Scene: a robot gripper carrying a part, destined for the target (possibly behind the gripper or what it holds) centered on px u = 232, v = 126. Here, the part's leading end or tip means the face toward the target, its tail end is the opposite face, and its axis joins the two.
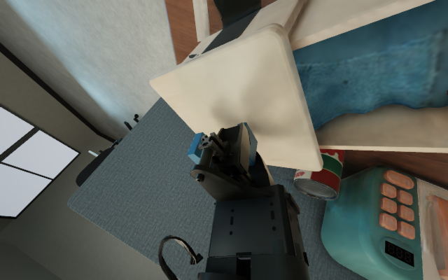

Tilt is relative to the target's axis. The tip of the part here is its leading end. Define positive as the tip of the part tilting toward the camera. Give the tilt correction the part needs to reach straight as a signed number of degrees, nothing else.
12
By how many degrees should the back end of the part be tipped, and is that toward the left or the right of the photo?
10°, toward the left.
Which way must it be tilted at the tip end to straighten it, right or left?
right
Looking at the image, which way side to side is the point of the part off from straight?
Left
